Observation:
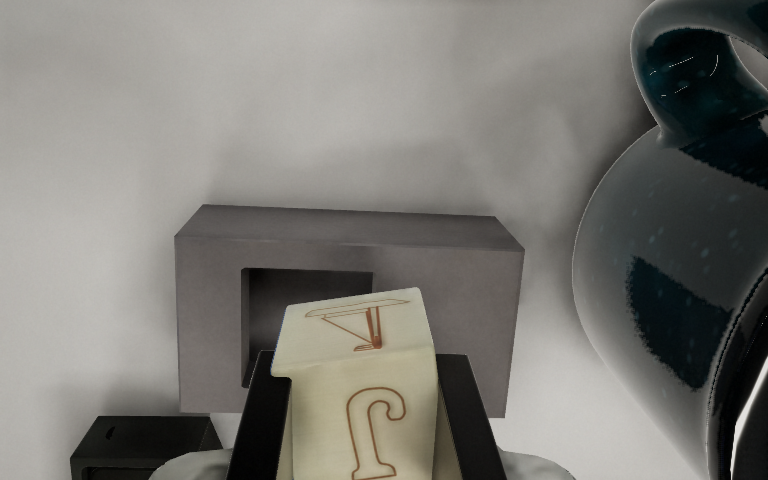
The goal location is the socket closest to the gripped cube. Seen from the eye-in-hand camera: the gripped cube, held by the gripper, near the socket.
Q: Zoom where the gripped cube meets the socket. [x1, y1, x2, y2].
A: [170, 20, 630, 480]
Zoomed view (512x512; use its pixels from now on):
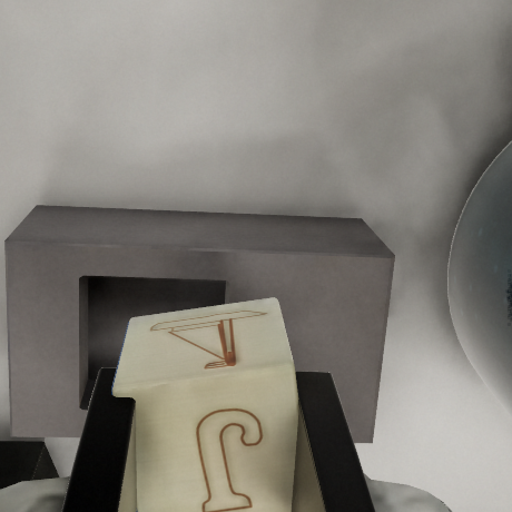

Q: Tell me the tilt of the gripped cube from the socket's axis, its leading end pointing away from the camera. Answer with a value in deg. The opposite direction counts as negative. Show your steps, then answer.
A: If it were straight, the gripped cube would be seen about 26° from end-on
It's seen about 27° from end-on
Its rear end leans 27 - 26 = 1° further from the camera, so its leading end points nearer to the camera
So: -1

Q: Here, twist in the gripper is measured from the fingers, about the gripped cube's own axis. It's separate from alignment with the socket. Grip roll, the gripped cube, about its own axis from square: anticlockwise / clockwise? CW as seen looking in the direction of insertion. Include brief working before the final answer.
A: Across its leading end, its midline runs from x=141, y=382 to x=286, y=362
Square in the fingers, that would run from x=140, y=370 to x=286, y=374
So it's rolled about 10° anticlockwise
So: anticlockwise

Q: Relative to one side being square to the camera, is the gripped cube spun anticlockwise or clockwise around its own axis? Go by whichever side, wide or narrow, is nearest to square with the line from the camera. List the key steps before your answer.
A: Across its leading end, its midline runs from x=141, y=382 to x=286, y=362
Square to the camera, that would run from x=140, y=374 to x=286, y=370
So it's rolled about 7° anticlockwise
So: anticlockwise

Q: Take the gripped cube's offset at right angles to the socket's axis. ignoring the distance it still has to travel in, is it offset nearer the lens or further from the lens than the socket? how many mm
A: nearer the lens, 0.8 mm

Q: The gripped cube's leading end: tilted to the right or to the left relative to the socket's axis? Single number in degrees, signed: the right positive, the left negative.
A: 1

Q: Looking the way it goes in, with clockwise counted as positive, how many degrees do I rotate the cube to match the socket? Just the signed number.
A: +11
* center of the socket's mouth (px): x=153, y=346
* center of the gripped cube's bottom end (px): x=213, y=372
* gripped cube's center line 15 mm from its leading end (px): x=214, y=410
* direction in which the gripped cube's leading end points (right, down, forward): [-0.04, -0.30, 0.95]
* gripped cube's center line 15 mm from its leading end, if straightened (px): x=215, y=408
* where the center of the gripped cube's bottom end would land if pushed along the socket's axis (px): x=211, y=344
